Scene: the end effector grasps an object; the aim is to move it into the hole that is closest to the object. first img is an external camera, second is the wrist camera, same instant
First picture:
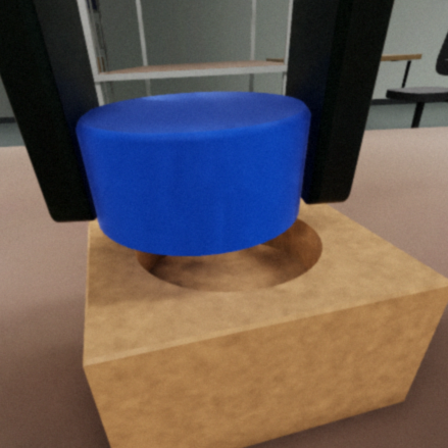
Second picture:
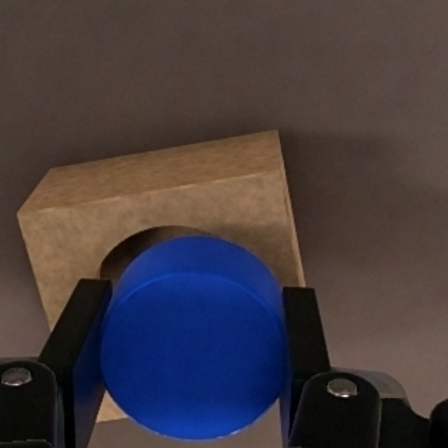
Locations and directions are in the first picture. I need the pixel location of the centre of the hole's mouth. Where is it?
[226, 239]

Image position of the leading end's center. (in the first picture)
[197, 204]

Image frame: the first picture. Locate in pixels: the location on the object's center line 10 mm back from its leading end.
[194, 151]

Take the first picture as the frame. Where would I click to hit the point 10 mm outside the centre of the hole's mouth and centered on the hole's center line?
[226, 193]

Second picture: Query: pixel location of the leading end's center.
[198, 317]

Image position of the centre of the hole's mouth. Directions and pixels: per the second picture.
[175, 303]

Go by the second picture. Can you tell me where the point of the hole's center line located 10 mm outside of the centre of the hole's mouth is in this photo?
[171, 327]

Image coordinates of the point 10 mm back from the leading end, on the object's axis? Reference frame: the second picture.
[195, 341]

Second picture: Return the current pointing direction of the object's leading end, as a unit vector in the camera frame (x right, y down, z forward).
[0.03, -0.26, 0.97]

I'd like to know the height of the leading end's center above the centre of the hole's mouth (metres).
0.0086 m

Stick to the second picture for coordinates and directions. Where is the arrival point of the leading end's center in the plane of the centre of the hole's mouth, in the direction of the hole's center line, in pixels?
[201, 298]

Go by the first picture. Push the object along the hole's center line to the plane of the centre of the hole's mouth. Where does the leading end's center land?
[200, 244]

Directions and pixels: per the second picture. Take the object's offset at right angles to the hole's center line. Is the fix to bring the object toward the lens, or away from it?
Away from the lens, 2.5 mm.

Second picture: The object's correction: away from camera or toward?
Away from the camera.

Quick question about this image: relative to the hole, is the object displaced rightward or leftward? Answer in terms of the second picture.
It's displaced rightward.

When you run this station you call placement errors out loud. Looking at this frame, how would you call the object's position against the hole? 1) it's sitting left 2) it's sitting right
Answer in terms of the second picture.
2

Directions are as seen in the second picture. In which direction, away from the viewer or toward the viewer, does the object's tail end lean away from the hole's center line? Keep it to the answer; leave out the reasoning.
Toward
